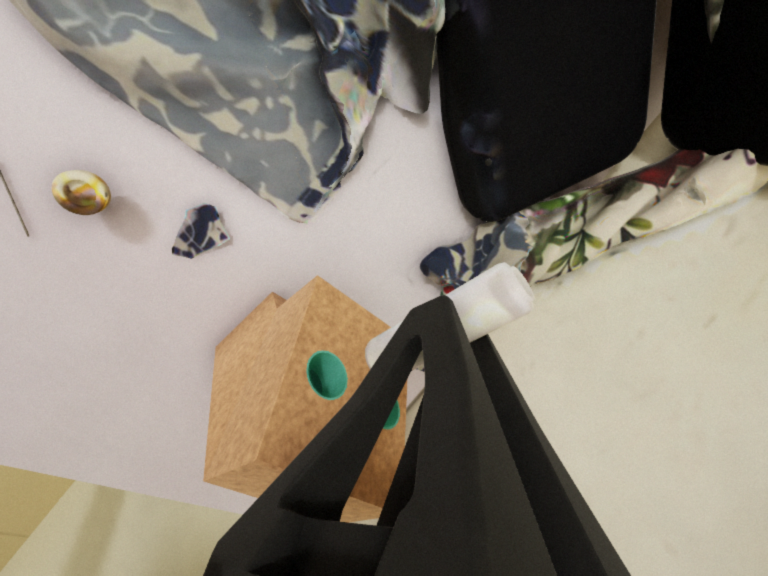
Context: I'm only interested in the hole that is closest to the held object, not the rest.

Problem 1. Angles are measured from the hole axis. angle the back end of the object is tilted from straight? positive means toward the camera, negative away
-2°
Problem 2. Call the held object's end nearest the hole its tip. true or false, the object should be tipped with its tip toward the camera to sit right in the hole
false
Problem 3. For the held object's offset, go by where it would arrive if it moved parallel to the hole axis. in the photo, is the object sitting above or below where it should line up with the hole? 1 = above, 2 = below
2
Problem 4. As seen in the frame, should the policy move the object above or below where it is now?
Above
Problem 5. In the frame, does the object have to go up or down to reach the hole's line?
It has to go up in the frame.
